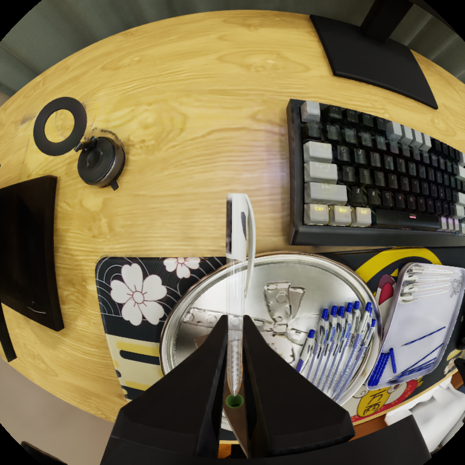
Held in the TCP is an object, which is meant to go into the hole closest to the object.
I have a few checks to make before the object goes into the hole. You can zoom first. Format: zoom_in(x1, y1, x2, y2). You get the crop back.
zoom_in(190, 340, 290, 440)
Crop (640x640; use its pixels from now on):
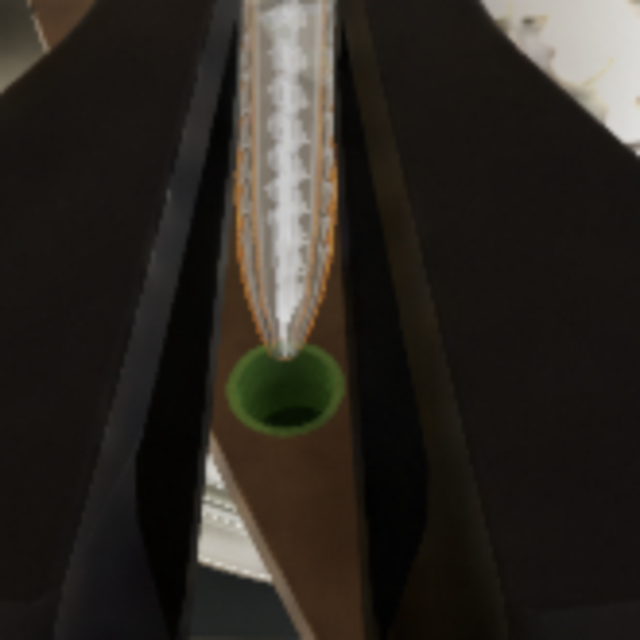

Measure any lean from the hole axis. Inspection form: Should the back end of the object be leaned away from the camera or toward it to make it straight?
The back end should be leaned 8° toward the camera.

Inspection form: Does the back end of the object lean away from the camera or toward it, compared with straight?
The back end leans 8° away from the camera.

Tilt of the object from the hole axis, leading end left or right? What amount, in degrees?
6° left

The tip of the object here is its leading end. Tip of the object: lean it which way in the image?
Right

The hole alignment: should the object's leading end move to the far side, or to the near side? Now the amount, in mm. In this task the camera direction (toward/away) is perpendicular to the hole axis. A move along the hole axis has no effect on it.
4.7 mm to the near side
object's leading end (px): (283, 348)
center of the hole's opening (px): (285, 387)
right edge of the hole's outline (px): (334, 378)
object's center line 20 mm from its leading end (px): (285, 240)
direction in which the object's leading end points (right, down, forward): [0.00, 0.98, 0.18]
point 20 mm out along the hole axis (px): (268, 307)
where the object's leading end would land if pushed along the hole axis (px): (284, 350)
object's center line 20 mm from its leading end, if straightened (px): (266, 264)
